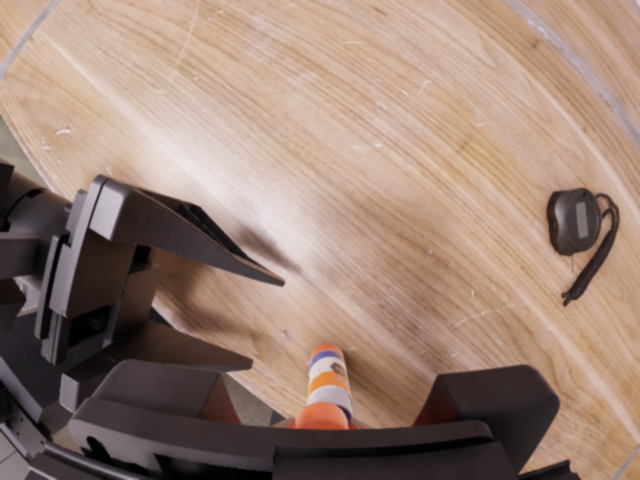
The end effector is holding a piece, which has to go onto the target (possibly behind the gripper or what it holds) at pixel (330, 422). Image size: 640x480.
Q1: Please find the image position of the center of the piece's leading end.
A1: (321, 424)
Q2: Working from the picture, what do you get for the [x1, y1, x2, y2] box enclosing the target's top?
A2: [308, 403, 353, 439]
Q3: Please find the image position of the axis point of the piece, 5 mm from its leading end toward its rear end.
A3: (321, 428)
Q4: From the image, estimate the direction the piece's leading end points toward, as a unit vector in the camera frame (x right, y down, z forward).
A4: [0.00, 0.15, 0.99]
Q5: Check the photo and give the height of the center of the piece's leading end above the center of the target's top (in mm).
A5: 5
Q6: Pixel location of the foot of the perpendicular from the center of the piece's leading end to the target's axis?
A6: (331, 427)
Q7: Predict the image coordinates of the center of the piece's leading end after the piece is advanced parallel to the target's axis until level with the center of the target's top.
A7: (321, 419)
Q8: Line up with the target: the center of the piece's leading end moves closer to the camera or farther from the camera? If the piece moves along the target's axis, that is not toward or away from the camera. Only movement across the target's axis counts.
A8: Farther
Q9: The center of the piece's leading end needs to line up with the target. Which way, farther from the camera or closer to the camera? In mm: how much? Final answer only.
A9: 2 mm farther
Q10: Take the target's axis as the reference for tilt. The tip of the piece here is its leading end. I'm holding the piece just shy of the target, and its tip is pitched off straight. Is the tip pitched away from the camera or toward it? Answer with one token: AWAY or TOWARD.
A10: AWAY
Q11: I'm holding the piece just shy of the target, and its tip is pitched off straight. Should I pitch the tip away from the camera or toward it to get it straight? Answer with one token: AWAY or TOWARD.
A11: TOWARD
